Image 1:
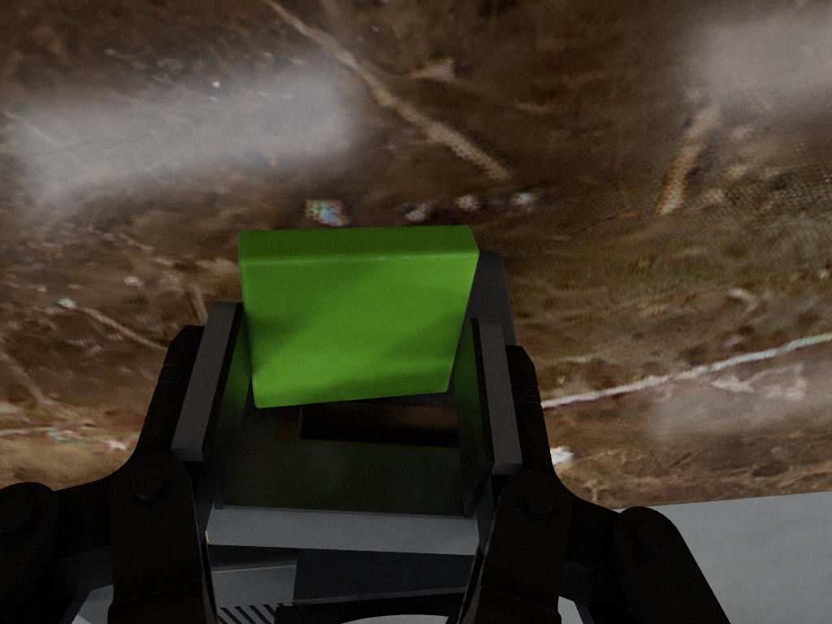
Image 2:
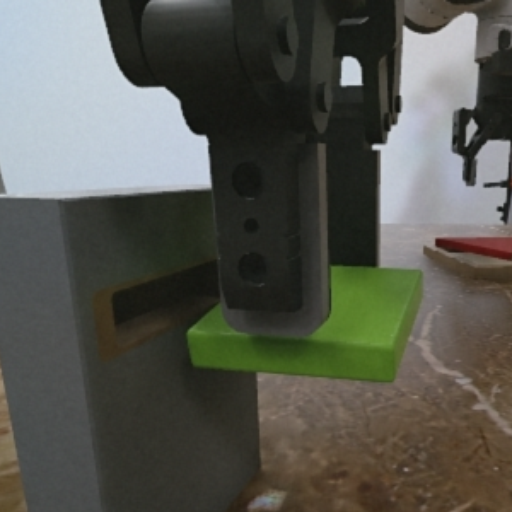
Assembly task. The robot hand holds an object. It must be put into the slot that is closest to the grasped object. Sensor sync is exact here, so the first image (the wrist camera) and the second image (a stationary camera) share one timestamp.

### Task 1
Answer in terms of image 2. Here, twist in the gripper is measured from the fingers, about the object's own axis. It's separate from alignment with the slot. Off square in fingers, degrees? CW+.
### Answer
-10°

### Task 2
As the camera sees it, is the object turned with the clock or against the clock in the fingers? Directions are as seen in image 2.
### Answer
against

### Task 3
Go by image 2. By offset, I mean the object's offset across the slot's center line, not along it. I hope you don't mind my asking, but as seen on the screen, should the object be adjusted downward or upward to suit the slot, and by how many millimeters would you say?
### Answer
Upward, 2.3 mm

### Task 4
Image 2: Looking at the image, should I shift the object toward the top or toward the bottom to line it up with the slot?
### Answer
Shift it toward the top of the image.

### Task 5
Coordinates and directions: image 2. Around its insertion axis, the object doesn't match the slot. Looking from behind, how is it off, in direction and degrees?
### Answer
Counter-clockwise by 10°

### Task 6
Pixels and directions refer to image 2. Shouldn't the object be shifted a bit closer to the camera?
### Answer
Yes

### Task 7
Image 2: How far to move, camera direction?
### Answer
13.7 mm toward the camera.
